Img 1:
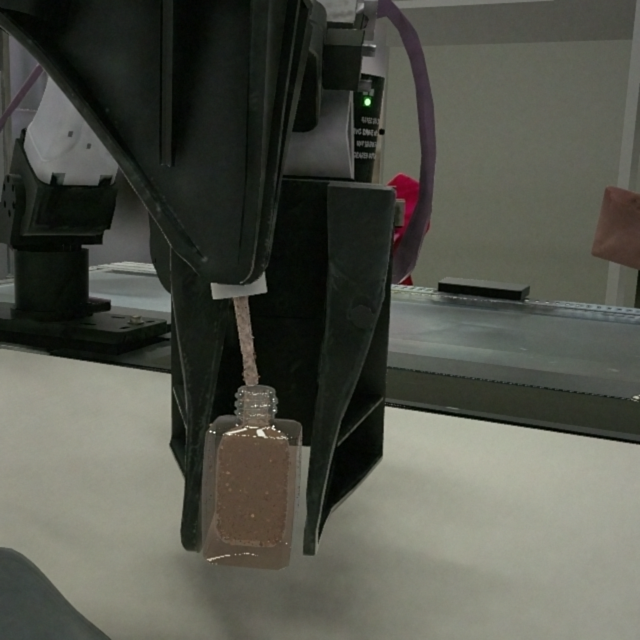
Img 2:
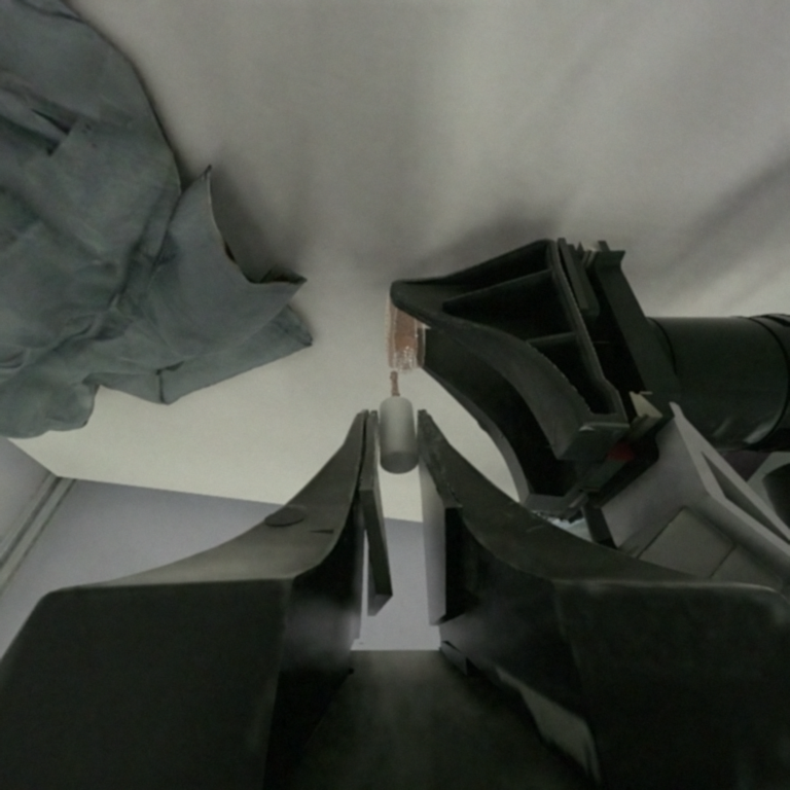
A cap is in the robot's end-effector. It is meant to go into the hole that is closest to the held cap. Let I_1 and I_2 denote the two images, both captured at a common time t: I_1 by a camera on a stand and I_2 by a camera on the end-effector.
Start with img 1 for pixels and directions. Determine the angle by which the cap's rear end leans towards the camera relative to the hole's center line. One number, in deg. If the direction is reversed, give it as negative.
-7

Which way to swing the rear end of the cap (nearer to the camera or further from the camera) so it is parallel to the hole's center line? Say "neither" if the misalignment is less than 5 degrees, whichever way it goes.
nearer

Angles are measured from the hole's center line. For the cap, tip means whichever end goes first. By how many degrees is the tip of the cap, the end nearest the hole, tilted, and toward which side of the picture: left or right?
9° to the right

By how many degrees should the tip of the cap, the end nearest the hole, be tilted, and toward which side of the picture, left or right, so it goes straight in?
9° to the left

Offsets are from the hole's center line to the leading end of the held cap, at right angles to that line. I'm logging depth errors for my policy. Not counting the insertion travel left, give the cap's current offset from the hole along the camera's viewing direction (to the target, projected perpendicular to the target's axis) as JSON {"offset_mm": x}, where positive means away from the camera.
{"offset_mm": -5.2}

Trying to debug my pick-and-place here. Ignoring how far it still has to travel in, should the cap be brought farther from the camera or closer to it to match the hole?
Farther

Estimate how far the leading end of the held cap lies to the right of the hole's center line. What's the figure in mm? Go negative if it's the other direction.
-0.9

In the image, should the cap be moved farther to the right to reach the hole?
Yes
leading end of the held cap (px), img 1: (253, 386)
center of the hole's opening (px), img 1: (256, 389)
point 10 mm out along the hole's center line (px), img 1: (257, 354)
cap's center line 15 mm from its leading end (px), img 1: (246, 331)
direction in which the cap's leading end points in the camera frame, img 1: [0.13, 0.99, 0.07]
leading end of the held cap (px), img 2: (393, 372)
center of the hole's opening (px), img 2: (404, 369)
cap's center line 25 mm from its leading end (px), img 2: (395, 408)
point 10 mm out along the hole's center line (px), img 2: (404, 384)
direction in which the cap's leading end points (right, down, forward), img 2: [-0.04, -0.68, 0.74]
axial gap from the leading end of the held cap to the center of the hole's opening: 2.5 mm
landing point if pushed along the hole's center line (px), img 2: (394, 369)
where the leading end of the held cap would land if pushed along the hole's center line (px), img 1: (253, 394)

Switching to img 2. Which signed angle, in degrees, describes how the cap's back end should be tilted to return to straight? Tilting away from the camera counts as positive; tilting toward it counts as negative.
+10°

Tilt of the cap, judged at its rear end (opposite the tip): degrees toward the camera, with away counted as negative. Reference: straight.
10°
